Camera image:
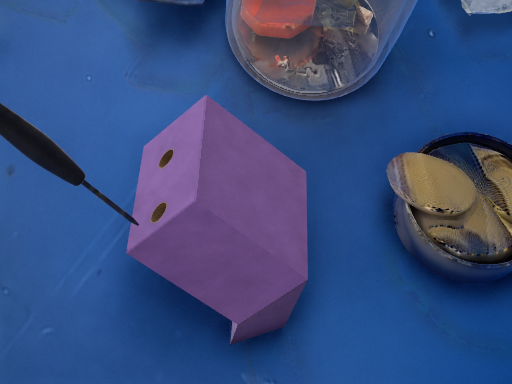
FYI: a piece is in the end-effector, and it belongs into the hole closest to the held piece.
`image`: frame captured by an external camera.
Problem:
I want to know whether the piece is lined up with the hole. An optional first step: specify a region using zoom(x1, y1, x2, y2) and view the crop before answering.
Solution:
zoom(20, 150, 180, 310)
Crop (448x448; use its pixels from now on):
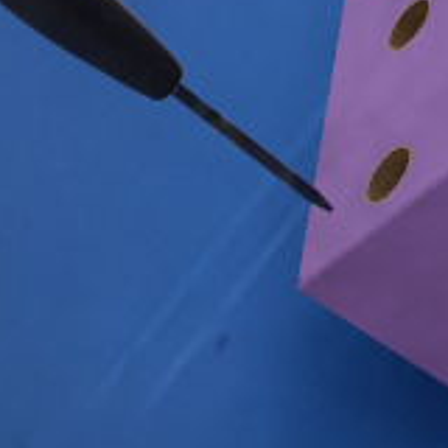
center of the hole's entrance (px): (388, 174)
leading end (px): (332, 210)
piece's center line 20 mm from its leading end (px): (204, 111)
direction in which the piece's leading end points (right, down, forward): [0.69, 0.59, 0.42]
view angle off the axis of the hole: 66.4 degrees
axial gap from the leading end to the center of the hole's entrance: 3.8 mm
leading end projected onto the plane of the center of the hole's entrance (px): (356, 226)

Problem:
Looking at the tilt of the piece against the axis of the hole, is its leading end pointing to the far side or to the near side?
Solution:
near side

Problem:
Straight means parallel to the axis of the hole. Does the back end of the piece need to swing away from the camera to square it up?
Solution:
No

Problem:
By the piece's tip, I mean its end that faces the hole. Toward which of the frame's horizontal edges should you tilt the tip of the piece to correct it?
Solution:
Toward the top edge
